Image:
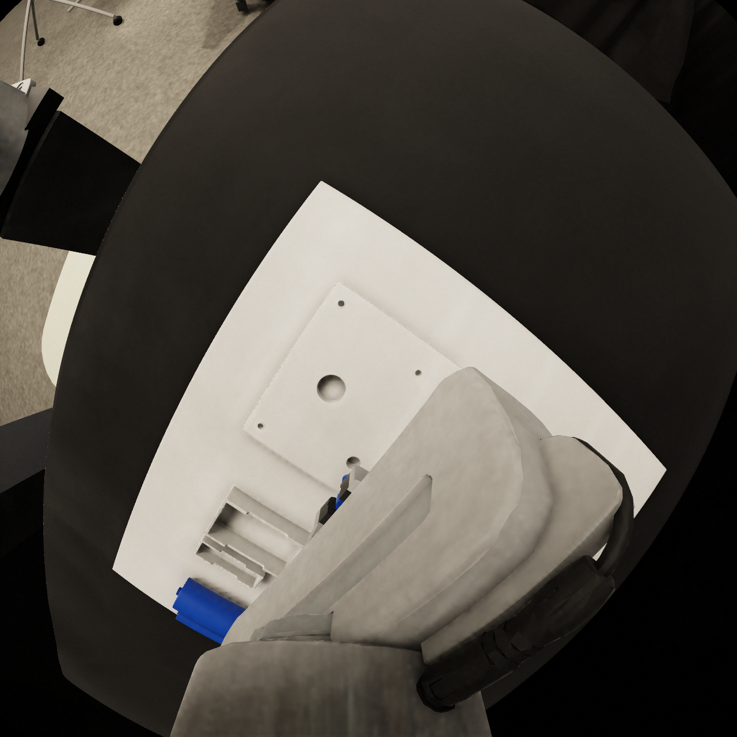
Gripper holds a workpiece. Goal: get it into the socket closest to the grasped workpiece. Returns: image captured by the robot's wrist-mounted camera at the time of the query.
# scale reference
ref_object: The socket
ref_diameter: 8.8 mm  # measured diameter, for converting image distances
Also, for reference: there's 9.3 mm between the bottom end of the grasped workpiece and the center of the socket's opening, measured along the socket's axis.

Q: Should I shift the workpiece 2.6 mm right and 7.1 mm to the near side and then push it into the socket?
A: No. Swing the workpiece's tail end 7° to the near side, pivoting on its leading end. Then make that move, and push it straight in.

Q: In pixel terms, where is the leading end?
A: [348, 479]

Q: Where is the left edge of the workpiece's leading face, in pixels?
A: [342, 479]

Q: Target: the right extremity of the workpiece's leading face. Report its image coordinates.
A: [355, 479]

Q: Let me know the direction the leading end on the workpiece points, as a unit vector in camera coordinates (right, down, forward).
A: [-0.02, -0.26, 0.97]

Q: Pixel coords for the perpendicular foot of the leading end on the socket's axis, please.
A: [353, 469]

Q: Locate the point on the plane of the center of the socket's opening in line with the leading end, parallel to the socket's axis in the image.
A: [349, 473]

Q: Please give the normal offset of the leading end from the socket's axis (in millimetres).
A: 7.6
